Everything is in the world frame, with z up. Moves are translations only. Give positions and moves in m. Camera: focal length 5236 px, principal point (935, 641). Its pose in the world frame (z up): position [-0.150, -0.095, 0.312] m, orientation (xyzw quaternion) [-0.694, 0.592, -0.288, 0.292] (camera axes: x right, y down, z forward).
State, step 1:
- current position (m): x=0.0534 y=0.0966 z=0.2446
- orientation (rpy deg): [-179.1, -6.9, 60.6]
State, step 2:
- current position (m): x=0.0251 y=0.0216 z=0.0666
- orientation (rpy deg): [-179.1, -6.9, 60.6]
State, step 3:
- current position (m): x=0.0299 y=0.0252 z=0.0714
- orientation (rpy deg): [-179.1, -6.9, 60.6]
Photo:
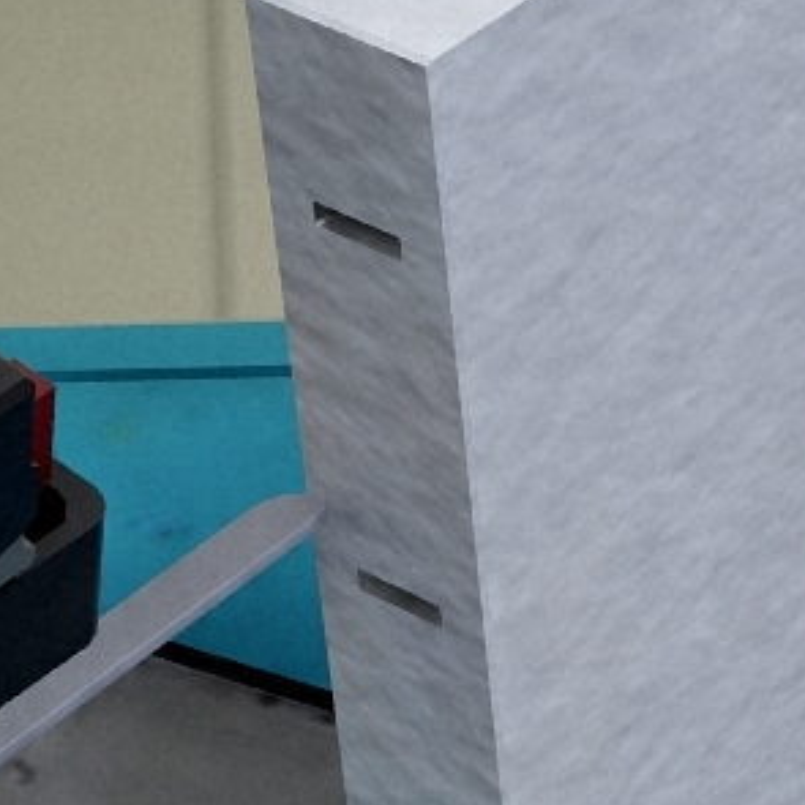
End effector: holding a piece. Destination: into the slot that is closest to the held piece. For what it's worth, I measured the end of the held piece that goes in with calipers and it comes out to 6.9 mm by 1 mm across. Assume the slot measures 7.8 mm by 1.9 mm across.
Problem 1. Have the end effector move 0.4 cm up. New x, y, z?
x=0.0299 y=0.0252 z=0.0754

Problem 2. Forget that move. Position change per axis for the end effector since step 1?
x=-0.0235 y=-0.0714 z=-0.1732
